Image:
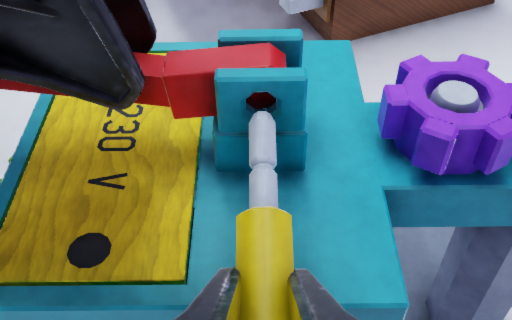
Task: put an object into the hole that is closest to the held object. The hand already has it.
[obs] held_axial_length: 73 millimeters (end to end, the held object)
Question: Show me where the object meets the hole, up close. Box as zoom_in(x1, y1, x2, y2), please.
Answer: zoom_in(190, 70, 340, 220)
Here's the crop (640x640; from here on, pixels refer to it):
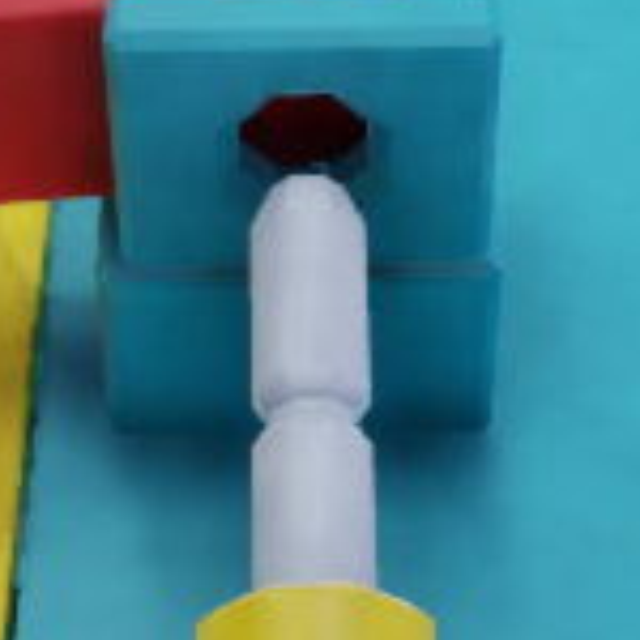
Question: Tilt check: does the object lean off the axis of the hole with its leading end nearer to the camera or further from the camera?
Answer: Nearer
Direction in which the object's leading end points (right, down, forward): [-0.01, -0.88, 0.48]
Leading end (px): [307, 191]
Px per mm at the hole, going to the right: 13.7
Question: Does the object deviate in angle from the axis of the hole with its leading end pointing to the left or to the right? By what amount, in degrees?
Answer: Left, 1°
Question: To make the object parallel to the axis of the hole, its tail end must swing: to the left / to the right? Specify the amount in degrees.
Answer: Left, 1°
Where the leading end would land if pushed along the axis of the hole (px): [307, 159]
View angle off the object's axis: 57°
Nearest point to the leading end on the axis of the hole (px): [304, 190]
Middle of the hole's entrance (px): [304, 157]
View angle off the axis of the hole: 40°
